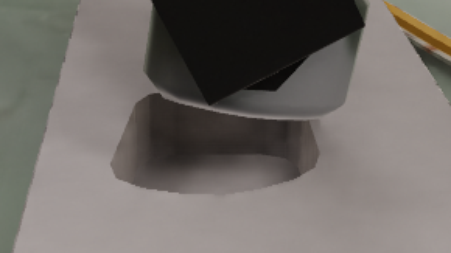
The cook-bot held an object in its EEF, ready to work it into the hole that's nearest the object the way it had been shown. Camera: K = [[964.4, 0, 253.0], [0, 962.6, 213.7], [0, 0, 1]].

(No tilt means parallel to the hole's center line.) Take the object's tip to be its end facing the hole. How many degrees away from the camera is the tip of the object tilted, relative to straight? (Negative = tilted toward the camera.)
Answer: -11°
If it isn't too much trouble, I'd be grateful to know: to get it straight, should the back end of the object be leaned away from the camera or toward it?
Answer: Toward
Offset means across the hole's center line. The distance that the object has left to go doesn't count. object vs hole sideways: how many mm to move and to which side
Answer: 2.9 mm, left
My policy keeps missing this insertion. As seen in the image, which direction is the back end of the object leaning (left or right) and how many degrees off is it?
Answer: Right, 8 degrees
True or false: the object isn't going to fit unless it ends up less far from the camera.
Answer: False
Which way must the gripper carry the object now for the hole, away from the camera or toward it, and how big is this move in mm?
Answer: Away from the camera, 2.1 mm.
